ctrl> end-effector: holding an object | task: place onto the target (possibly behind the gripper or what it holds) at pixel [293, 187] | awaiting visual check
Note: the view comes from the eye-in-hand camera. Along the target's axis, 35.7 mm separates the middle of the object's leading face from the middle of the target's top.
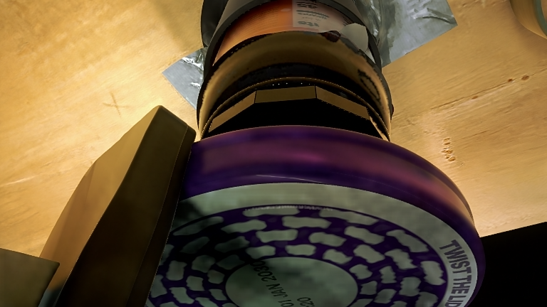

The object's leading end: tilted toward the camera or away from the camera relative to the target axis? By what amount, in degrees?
toward, 6°
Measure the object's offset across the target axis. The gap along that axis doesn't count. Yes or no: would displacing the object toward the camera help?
No
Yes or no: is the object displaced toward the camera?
Yes
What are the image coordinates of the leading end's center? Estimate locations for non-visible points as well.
[290, 256]
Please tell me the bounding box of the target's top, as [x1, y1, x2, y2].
[193, 98, 395, 250]
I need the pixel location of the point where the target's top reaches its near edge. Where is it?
[293, 97]
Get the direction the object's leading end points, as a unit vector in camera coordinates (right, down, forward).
[0.03, -0.68, 0.73]
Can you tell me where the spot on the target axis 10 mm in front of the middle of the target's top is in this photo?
[294, 211]
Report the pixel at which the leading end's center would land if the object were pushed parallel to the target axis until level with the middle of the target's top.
[290, 148]
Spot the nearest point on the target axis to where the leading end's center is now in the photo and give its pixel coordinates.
[295, 296]
